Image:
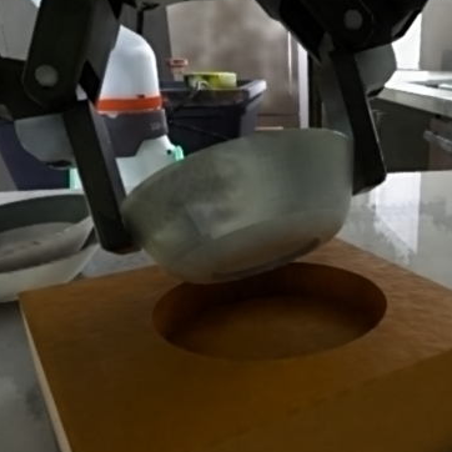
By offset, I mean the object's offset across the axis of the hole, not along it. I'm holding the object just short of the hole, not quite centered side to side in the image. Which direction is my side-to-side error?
Leftward.
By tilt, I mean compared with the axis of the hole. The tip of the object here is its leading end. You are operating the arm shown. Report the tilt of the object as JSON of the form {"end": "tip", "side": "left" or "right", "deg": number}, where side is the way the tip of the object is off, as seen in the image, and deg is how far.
{"end": "tip", "side": "right", "deg": 15.9}
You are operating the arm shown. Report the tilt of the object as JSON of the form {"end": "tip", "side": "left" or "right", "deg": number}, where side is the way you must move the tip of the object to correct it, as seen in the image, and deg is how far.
{"end": "tip", "side": "left", "deg": 15.9}
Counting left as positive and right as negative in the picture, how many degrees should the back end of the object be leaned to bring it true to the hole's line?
-15.9°
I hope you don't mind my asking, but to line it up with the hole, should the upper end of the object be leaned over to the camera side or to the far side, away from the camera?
Camera side
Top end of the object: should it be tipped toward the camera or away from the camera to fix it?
toward
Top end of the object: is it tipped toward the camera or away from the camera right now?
away
